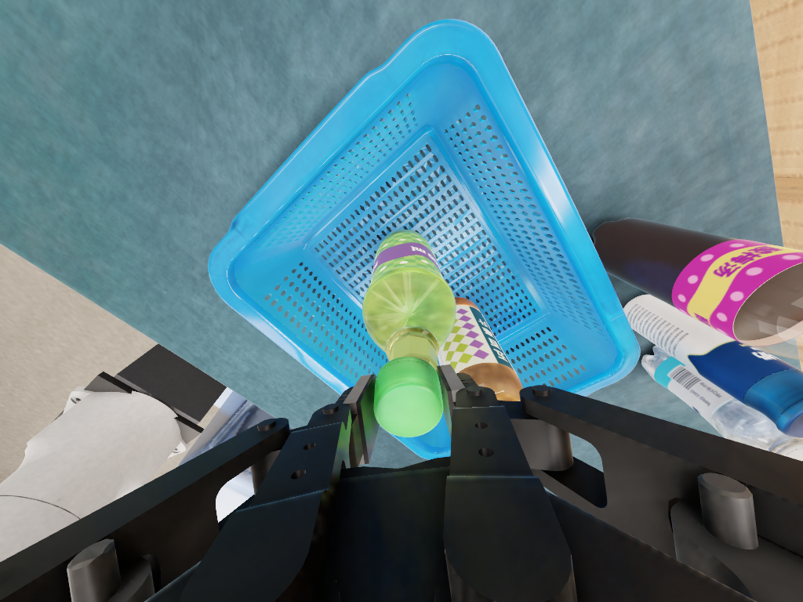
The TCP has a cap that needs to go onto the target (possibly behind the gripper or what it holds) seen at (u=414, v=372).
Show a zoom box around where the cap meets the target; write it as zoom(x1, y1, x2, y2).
zoom(350, 330, 450, 430)
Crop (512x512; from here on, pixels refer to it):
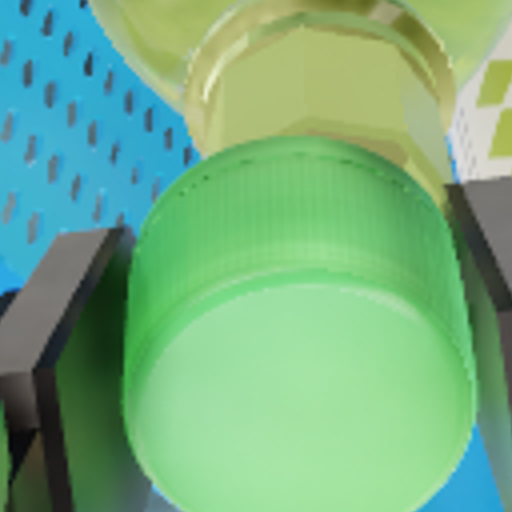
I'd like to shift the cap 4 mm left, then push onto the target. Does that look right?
No. That move goes the wrong way. Tilt the cap's tail end 8.4° away from the camera, pivoting on its leading end. Shift the cap 4 mm right. Then push it straight on.
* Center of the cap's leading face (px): [294, 275]
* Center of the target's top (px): [330, 218]
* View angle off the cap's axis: 36.7°
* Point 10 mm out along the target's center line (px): [336, 295]
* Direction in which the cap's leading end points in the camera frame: [-0.01, -0.32, 0.95]
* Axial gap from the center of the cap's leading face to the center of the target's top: 7 mm
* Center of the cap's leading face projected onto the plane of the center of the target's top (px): [292, 225]
